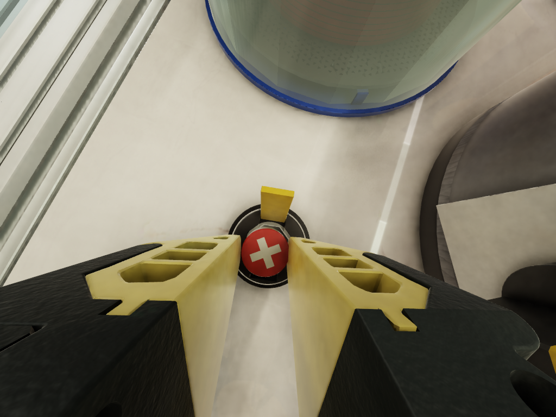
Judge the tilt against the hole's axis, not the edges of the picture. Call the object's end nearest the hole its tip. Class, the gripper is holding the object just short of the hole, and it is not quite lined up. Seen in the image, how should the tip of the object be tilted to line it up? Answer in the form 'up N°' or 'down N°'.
down 8.0°

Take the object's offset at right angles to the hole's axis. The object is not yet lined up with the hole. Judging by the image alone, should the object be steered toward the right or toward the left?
Toward the right
